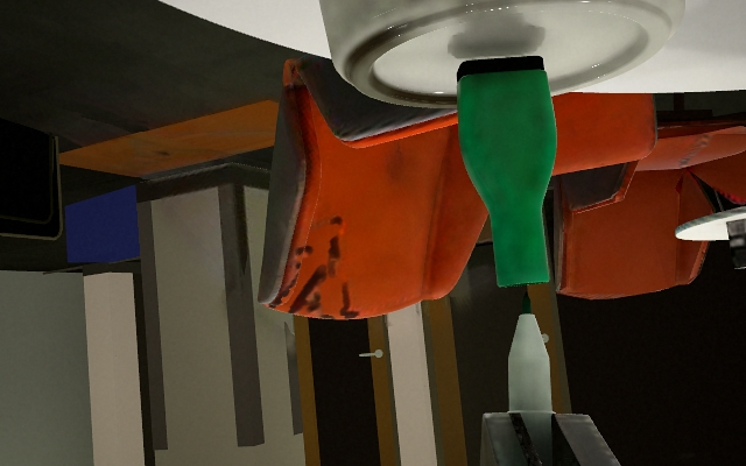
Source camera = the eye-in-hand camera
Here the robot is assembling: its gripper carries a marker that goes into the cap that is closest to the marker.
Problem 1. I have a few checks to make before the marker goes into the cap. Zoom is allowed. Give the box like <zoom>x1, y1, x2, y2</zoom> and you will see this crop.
<zoom>450, 250, 600, 400</zoom>
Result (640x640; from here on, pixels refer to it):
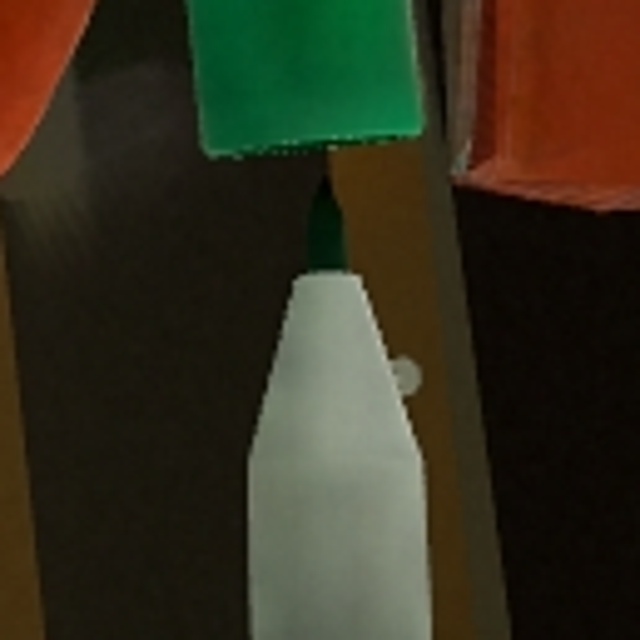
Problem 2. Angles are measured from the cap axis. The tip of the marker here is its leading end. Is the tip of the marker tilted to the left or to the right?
The tip is tilted to the right.
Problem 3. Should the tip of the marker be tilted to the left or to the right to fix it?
The tip should be tilted to the left.
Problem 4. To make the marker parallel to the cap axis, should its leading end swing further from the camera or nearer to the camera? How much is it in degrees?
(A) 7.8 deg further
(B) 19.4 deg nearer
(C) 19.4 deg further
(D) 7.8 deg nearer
D
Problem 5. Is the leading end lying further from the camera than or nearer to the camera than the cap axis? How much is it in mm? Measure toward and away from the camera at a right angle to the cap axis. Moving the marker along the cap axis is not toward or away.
Can't tell exactly from this view: probably between 3.0 mm nearer and 21.0 mm further. I'd look again from closer, or from another side.
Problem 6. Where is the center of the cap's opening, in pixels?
[313, 145]
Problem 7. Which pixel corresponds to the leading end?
[323, 174]
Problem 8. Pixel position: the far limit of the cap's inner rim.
[314, 149]
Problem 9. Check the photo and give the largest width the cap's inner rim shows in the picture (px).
192 px
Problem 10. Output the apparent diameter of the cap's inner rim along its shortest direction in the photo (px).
8 px
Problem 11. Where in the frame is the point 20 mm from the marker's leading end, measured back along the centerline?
[339, 592]
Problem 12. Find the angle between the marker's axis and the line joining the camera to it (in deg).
80.2 deg
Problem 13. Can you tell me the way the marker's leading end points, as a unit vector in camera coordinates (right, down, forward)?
[0.01, -0.97, 0.24]
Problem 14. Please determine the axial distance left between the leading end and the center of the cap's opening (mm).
1.4 mm
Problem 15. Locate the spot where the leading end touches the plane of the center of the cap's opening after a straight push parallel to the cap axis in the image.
[320, 144]
